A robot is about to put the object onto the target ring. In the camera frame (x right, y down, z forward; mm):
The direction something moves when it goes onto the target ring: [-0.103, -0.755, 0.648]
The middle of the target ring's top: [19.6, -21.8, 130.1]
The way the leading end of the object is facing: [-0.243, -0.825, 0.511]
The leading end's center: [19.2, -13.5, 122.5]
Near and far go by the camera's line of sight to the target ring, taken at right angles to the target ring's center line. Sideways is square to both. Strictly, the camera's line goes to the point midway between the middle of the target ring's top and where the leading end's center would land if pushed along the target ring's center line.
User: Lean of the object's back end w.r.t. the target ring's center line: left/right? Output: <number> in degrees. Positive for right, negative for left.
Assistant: 5
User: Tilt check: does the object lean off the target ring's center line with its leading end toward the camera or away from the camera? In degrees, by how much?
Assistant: toward, 11°
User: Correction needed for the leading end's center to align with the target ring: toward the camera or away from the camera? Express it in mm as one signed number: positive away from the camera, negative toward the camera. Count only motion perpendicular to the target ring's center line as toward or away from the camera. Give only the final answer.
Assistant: 1
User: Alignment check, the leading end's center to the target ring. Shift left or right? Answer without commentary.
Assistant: right
